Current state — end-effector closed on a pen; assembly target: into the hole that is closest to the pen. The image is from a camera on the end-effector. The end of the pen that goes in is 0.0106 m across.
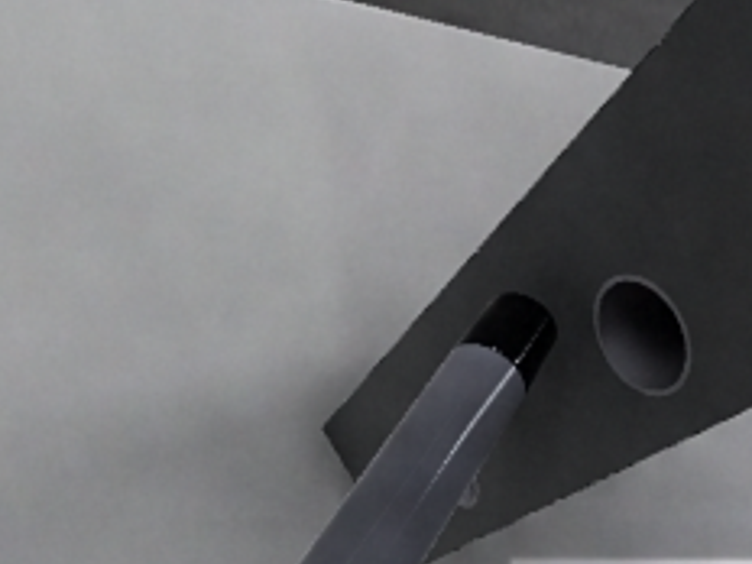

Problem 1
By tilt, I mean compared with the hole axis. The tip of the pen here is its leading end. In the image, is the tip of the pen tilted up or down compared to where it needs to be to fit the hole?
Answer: up
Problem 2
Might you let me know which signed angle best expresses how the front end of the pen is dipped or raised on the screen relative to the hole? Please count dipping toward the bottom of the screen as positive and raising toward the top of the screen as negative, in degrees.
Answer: -22.2°
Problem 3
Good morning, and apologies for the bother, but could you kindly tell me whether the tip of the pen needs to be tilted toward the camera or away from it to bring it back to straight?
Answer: Toward
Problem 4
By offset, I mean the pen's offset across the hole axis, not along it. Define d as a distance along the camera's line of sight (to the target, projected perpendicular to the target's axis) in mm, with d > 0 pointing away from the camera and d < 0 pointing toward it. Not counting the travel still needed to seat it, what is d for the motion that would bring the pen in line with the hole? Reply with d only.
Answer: -10.9
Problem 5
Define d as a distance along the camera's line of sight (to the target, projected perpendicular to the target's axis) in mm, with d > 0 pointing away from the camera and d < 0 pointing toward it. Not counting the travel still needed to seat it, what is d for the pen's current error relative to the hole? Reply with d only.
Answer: 10.9
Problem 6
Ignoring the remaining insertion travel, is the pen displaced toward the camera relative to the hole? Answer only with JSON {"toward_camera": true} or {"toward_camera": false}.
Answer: {"toward_camera": false}
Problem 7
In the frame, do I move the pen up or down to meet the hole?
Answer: down
